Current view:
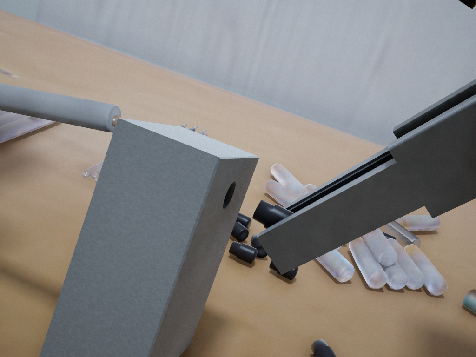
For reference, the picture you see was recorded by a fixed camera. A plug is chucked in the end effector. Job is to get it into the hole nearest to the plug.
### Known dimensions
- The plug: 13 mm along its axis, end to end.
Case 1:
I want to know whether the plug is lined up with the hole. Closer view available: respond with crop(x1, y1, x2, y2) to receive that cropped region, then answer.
crop(200, 130, 300, 230)
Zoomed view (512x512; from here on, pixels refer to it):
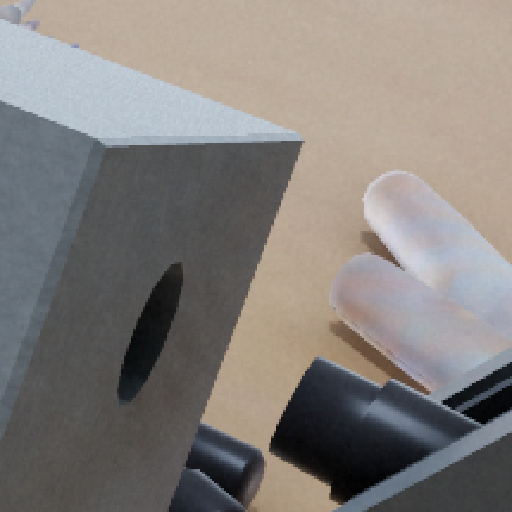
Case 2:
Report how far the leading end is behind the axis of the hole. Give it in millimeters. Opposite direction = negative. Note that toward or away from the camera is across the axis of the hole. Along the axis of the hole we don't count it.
-0.3
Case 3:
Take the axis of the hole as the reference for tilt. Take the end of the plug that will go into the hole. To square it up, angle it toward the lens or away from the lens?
Away from the lens
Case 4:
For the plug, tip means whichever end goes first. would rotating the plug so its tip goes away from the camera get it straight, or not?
yes
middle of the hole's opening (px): [150, 333]
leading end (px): [294, 403]
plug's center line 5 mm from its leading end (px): [368, 442]
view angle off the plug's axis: 83.8°
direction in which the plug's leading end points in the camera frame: [-0.88, -0.45, 0.16]
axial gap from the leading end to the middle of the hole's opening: 9.8 mm
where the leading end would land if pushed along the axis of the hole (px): [145, 343]
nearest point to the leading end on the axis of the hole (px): [298, 393]
